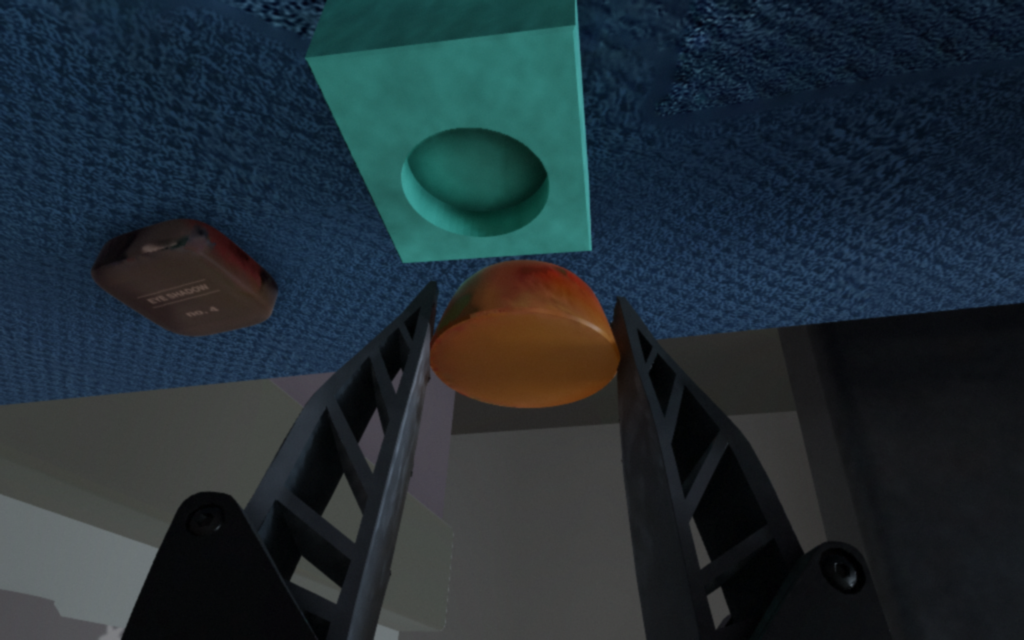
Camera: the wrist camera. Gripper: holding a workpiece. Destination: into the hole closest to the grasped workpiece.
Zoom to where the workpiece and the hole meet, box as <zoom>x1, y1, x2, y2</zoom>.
<zoom>280, 0, 790, 510</zoom>
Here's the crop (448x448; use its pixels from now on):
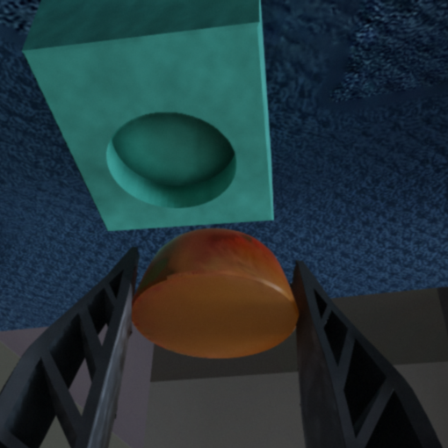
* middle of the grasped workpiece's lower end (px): (215, 265)
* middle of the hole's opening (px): (171, 164)
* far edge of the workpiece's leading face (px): (211, 297)
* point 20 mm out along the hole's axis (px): (166, 216)
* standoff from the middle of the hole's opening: 37 mm
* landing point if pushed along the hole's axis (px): (219, 162)
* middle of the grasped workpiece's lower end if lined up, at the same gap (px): (161, 267)
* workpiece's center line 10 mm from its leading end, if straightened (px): (214, 298)
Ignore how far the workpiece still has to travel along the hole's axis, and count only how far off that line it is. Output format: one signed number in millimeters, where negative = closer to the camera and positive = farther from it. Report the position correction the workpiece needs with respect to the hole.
3
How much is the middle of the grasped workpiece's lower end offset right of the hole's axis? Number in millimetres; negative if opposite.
+14
